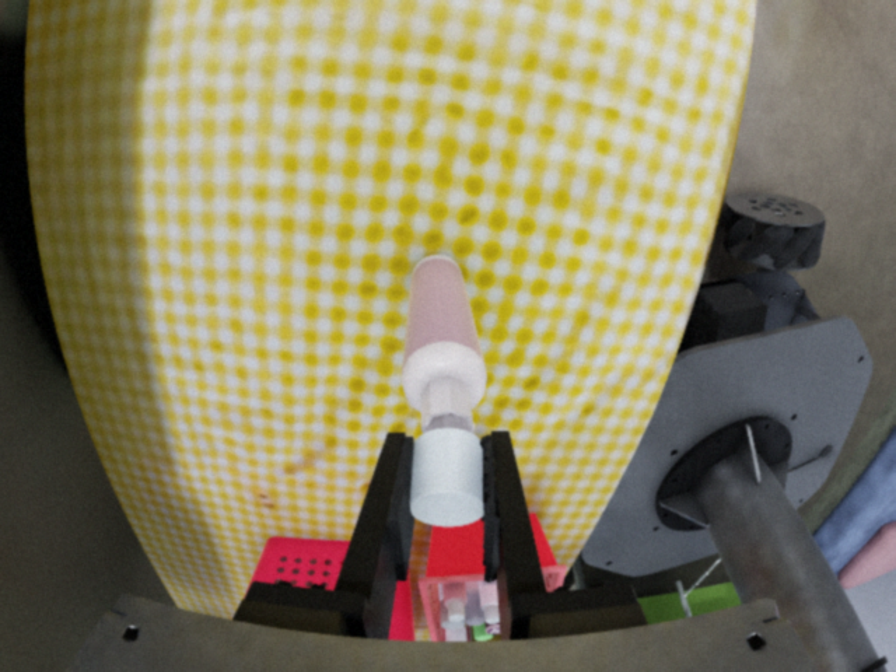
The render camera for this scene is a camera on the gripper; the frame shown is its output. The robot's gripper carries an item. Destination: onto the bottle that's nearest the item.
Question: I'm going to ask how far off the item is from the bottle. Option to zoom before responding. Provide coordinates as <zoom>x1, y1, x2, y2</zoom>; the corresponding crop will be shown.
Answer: <zoom>340, 380, 530, 570</zoom>
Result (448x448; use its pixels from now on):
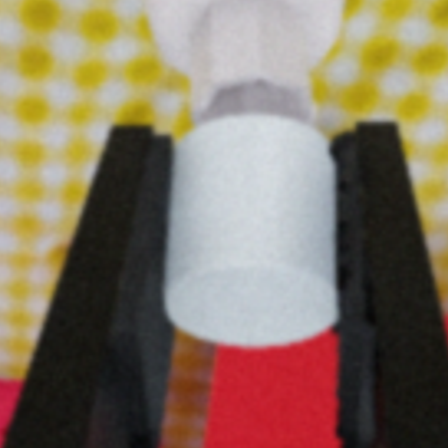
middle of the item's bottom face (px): (255, 163)
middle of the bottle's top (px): (254, 119)
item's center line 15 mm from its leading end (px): (253, 245)
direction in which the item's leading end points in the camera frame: [0.01, -0.65, 0.76]
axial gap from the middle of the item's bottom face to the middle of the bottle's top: 10.2 mm
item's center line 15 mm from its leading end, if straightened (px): (259, 234)
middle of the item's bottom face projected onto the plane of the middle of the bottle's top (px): (252, 119)

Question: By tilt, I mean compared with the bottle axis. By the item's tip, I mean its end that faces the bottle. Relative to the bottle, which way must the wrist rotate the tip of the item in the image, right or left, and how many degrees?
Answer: Left, 4 degrees

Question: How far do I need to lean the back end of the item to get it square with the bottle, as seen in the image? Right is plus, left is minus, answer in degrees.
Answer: 4°

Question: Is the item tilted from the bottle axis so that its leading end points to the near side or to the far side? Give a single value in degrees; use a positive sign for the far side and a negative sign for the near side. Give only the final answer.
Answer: -10

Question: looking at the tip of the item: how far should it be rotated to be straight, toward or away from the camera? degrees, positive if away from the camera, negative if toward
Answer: +10°

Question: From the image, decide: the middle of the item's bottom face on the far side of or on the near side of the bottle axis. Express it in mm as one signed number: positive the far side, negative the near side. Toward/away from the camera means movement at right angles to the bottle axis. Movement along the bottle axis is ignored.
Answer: -0.2

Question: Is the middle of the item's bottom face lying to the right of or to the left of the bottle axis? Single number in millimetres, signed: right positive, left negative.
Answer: -0.3

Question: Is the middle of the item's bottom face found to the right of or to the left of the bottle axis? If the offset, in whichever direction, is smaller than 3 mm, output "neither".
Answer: neither
